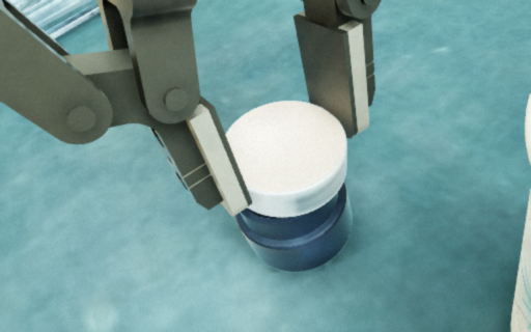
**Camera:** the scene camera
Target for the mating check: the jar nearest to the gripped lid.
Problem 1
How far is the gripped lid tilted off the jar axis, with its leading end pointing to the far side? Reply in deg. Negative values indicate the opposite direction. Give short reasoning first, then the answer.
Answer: Leading end at (286, 166)
10 mm back along its center line: (282, 147)
If it were straight, that would be at (278, 147)
The difference has a component of 1.1 px to the near side
At about 2.22 px/mm, that's 1.1 / 2.22 = 0.5 mm
Its top leans asin(0.5 / 10) = 3° that way, so its leading end points to the far side
Answer: 3
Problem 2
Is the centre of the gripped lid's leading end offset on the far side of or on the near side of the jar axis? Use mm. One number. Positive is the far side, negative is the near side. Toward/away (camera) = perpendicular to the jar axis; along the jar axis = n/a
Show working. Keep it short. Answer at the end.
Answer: Leading end at (286, 166), jar at (280, 178)
Gap along the axis ≈ 3.5 mm
Pushed straight on, it lands at (288, 173)
Its miss has a component of 1.8 px to the far side
Scale that way ≈ 2.2 px/mm
Offset = 1.8 / 2.2 = 0.8 mm
Answer: 0.8
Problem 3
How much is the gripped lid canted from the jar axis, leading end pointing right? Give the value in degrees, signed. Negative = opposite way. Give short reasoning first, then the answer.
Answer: Leading end at (286, 166)
10 mm back along its center line: (282, 147)
If it were straight, that would be at (278, 147)
The difference has a component of 3.7 px right
At about 3.14 px/mm, that's 3.7 / 3.14 = 1.2 mm
Its top leans asin(1.2 / 10) = 7° that way, so its leading end points left
Answer: -7
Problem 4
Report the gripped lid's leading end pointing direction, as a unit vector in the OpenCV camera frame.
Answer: [0.15, 0.63, 0.76]
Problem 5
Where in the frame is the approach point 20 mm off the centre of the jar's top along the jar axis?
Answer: (264, 138)
